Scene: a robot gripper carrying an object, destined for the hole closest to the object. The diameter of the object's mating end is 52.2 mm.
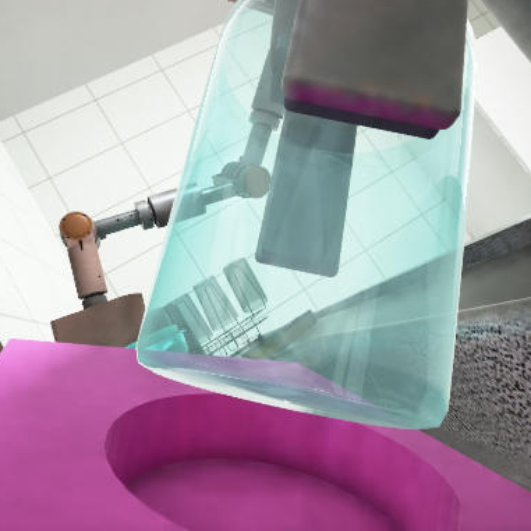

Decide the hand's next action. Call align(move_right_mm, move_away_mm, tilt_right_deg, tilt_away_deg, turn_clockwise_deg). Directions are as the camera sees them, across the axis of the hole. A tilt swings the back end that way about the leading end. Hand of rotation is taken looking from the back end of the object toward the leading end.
align(1.1, 3.1, 0, -20, 0)
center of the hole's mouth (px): (280, 449)
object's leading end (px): (281, 400)
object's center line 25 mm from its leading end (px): (306, 264)
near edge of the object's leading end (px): (283, 386)
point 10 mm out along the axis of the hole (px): (289, 392)
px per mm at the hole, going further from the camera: 2.3
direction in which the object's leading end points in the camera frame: [-0.20, 0.91, -0.37]
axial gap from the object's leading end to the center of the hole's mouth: 9.2 mm
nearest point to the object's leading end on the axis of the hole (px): (289, 397)
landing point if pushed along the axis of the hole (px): (272, 455)
